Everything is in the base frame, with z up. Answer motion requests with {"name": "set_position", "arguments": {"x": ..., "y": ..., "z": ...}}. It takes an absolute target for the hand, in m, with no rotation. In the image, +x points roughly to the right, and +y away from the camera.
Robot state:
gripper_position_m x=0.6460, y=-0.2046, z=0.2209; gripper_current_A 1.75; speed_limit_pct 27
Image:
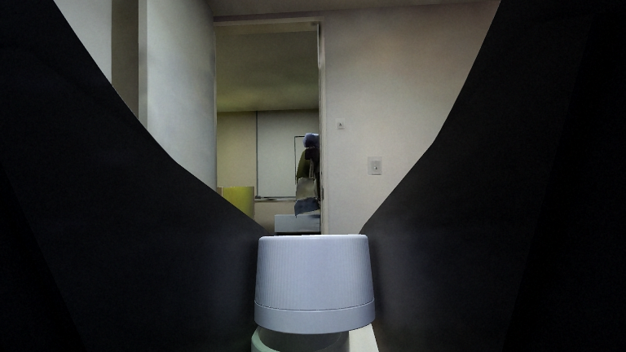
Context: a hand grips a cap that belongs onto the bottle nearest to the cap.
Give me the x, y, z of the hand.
x=0.6460, y=-0.2046, z=0.2209
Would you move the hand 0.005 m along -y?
{"name": "set_position", "arguments": {"x": 0.6460, "y": -0.2096, "z": 0.2209}}
